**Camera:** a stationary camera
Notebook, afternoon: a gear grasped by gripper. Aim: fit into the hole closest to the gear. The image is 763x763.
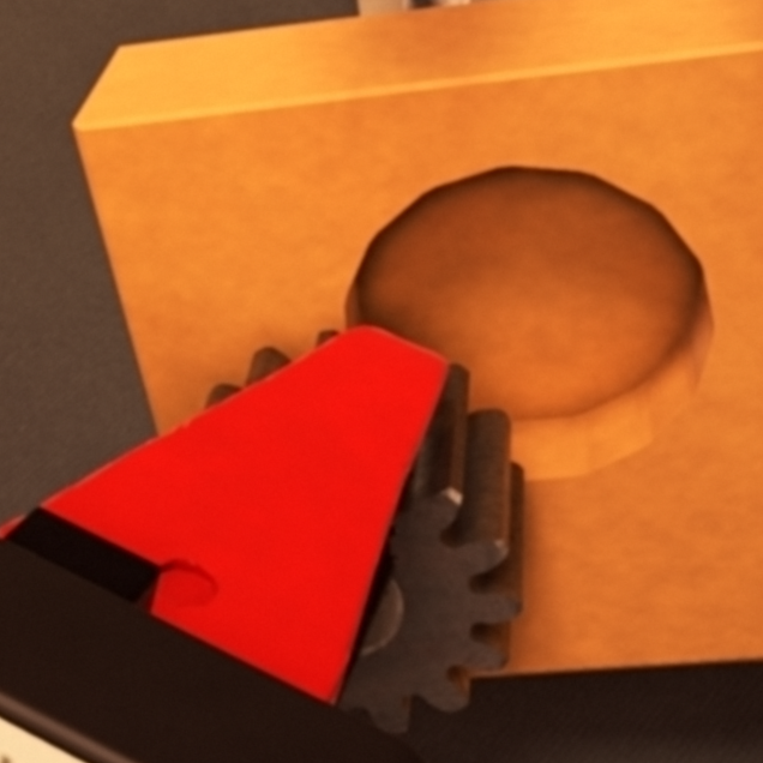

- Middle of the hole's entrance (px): [526, 332]
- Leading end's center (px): [356, 469]
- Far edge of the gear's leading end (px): [350, 597]
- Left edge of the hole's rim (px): [343, 318]
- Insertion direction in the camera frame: [0.08, -0.51, 0.86]
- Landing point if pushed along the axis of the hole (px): [357, 460]
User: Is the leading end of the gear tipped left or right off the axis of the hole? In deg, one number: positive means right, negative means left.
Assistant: 1
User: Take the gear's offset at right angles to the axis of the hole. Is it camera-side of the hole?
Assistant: No.
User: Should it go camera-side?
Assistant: Yes.
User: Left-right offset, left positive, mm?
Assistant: 19.5 mm
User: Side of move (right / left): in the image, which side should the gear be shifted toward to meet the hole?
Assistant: Right
